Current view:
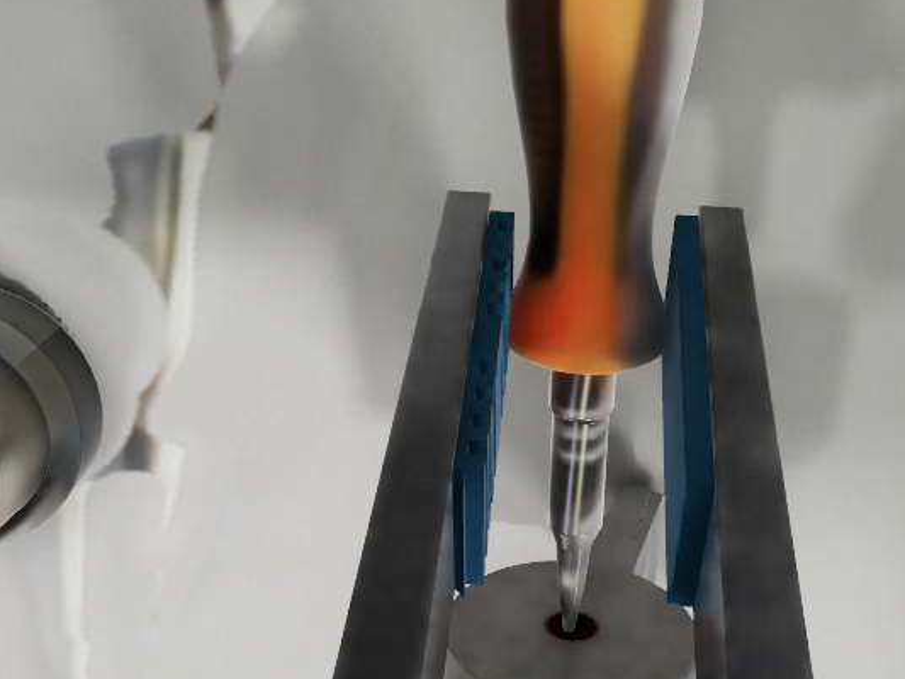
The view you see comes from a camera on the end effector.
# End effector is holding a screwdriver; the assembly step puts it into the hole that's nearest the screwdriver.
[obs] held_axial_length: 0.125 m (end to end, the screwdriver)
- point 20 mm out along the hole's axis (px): (581, 506)
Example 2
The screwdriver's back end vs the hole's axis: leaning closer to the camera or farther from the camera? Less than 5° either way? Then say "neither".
neither
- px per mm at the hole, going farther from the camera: 3.8
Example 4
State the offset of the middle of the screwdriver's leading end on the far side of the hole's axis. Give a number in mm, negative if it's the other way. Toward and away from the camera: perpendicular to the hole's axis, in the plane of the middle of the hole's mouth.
-2
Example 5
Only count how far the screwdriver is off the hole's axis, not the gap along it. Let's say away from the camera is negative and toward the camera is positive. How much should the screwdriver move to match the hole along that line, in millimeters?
-2 mm
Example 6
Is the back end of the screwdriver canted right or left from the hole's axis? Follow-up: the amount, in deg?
1° left
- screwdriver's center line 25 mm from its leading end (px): (577, 475)
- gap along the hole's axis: 1 mm
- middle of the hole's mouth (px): (572, 626)
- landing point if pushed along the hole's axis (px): (568, 632)
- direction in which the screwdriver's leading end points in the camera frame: [-0.04, 0.96, 0.28]
